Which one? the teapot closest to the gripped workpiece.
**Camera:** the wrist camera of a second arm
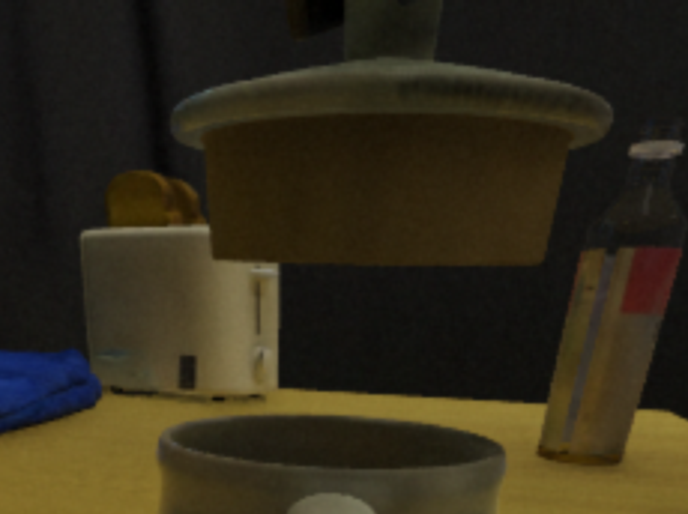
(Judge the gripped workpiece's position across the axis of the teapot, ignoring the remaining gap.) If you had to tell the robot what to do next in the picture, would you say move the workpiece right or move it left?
I'd say move it left.
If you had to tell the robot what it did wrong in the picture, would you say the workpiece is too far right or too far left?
I'd say it's too far right.
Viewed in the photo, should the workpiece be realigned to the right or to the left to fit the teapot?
Left
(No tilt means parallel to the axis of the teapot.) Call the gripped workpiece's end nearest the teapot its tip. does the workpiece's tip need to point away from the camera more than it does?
no
